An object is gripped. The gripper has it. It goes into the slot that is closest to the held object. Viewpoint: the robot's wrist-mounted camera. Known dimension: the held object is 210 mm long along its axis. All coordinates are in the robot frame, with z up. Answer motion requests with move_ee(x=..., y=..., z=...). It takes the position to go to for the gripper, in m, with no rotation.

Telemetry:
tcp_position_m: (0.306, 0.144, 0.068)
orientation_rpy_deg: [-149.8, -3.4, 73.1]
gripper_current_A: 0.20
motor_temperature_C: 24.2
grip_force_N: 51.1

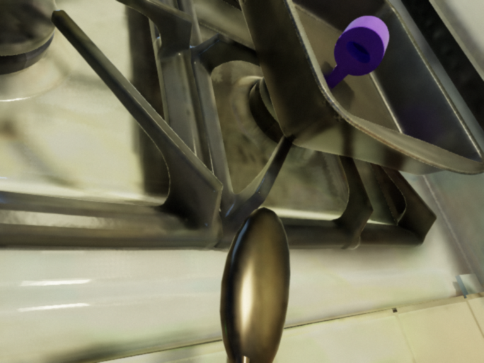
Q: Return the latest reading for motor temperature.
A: 24.2 C
